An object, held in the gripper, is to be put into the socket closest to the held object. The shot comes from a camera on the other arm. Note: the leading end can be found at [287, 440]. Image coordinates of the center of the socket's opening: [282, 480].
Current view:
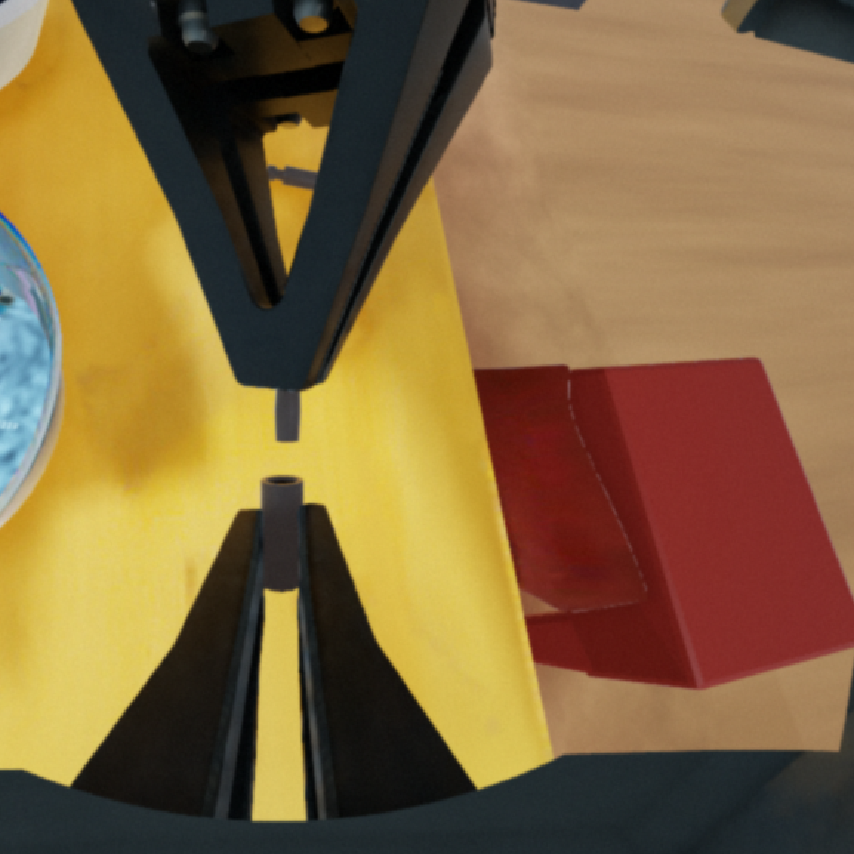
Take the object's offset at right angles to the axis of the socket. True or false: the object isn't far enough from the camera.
True

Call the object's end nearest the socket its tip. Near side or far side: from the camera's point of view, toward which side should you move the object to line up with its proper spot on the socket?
Far side

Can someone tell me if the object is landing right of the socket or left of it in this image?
It's landing right of it.

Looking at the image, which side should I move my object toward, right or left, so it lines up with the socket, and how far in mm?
Left, 0.9 mm

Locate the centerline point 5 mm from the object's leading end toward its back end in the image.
[287, 414]

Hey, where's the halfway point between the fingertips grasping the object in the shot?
[286, 384]

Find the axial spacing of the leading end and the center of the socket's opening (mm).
8.2 mm

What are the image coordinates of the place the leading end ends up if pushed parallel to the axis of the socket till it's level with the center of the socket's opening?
[286, 483]
